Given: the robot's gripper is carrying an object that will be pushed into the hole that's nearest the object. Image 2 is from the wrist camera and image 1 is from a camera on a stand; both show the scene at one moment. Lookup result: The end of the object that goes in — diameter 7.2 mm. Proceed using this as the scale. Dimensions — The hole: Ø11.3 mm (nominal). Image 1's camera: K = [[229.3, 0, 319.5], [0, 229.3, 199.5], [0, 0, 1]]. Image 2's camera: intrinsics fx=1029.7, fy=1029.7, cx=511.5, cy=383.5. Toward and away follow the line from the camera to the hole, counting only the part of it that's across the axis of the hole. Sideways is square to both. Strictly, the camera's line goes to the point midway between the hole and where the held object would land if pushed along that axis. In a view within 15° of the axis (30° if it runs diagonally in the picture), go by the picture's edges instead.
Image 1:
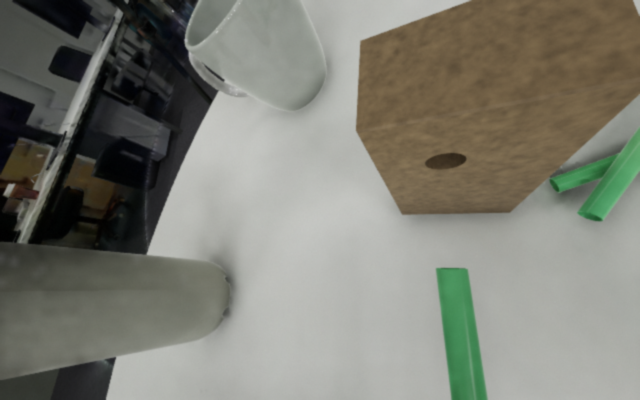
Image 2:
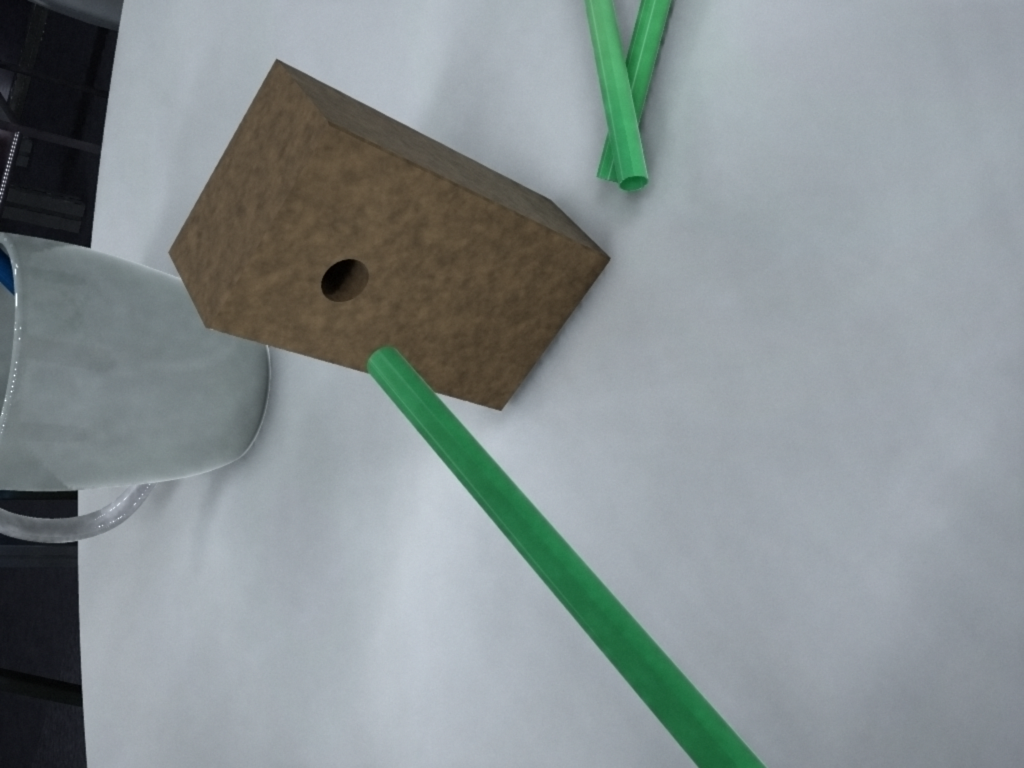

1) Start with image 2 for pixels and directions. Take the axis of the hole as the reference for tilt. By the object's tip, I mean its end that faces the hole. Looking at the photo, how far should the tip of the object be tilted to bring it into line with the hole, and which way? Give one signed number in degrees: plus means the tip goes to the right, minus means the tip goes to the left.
5°
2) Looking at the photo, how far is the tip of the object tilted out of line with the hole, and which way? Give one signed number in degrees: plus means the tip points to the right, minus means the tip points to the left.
-5°
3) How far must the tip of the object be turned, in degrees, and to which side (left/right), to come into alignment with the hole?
5 degrees, right
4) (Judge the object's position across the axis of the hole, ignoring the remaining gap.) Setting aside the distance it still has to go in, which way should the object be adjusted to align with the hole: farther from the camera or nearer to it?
Farther
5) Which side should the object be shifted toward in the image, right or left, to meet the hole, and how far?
Right, 3.0 mm
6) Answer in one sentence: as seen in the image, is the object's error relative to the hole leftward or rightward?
Its error is leftward.
